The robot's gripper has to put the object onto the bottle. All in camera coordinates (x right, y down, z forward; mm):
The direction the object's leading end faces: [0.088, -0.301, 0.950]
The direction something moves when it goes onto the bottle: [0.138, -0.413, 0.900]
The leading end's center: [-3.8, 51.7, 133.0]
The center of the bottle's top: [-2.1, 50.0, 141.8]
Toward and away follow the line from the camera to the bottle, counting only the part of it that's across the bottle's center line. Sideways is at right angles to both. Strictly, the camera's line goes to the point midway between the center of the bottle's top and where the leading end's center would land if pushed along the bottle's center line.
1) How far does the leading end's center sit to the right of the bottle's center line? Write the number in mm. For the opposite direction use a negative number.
-1
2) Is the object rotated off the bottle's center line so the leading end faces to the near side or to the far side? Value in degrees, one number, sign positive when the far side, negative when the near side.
7
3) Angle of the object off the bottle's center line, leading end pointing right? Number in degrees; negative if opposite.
-2
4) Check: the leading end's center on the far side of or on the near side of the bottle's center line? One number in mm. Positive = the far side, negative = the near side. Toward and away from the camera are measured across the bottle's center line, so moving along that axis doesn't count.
-2
